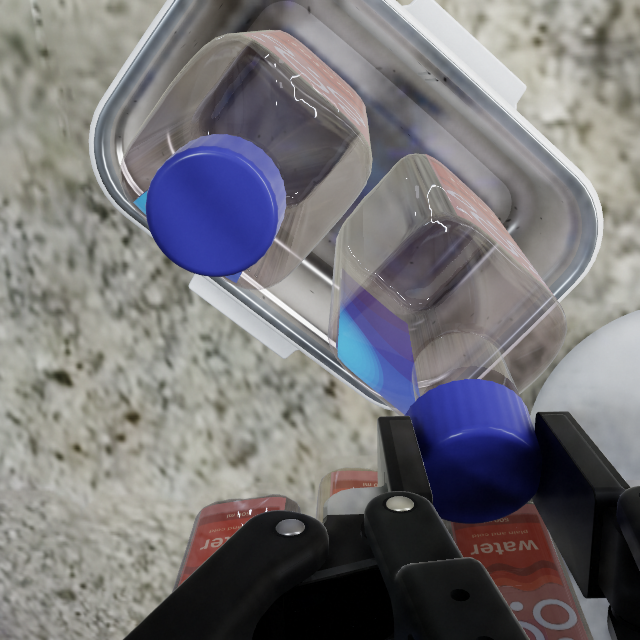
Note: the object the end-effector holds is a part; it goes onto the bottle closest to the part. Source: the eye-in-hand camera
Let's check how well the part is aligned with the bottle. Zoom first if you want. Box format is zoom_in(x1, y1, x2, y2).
zoom_in(330, 300, 570, 540)
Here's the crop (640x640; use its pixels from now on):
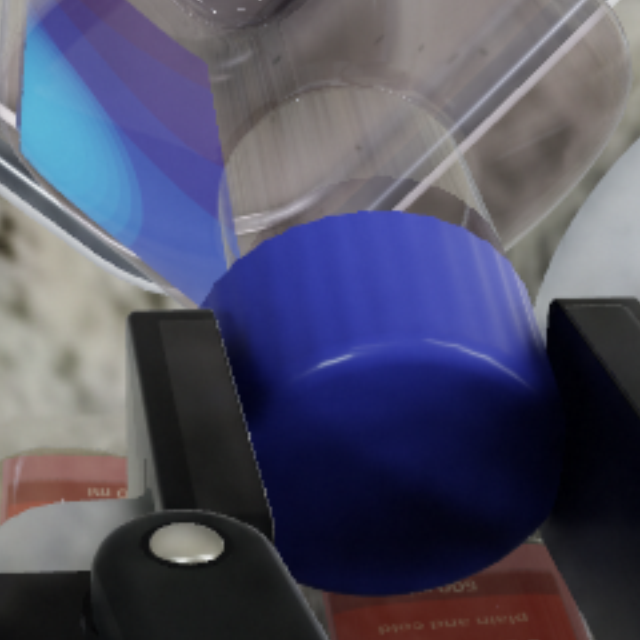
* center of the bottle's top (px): [372, 301]
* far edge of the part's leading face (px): [394, 464]
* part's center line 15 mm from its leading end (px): [389, 467]
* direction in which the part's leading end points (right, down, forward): [0.00, -0.55, 0.84]
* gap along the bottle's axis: 6.6 mm
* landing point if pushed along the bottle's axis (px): [350, 310]
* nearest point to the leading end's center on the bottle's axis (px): [382, 337]
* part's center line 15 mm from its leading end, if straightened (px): [384, 438]

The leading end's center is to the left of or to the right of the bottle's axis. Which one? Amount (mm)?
left, 2.2 mm

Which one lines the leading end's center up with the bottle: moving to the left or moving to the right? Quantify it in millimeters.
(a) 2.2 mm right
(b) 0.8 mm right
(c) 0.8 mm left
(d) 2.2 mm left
a

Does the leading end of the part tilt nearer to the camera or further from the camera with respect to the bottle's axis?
nearer

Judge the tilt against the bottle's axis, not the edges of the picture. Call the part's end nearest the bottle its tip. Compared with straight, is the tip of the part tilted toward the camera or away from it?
The tip is tilted 11.8° toward the camera.
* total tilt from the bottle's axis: 11.8 degrees
